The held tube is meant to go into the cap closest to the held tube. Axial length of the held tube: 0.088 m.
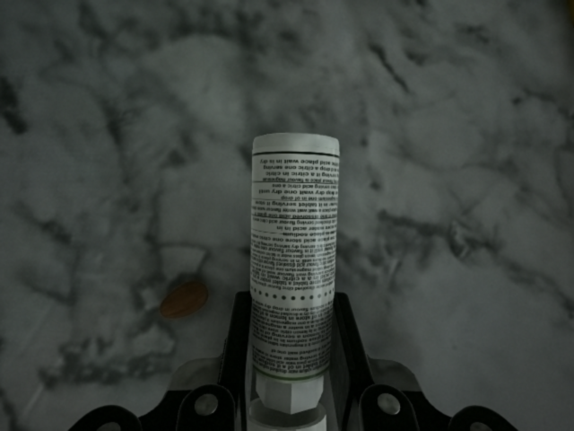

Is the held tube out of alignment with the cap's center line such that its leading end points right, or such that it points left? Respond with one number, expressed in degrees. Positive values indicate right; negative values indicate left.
-1
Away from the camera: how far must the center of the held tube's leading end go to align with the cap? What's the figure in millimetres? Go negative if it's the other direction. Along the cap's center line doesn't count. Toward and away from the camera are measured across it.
0
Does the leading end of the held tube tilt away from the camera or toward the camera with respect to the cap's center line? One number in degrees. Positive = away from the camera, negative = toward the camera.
14
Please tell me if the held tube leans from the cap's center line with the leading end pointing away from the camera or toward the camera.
away
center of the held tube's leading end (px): x=289, y=391
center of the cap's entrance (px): x=284, y=409
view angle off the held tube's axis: 56°
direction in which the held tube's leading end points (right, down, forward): [-0.02, 1.00, 0.09]
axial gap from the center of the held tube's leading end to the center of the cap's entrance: 6 mm
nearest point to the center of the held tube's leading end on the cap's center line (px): x=285, y=391
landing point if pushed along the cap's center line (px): x=289, y=409
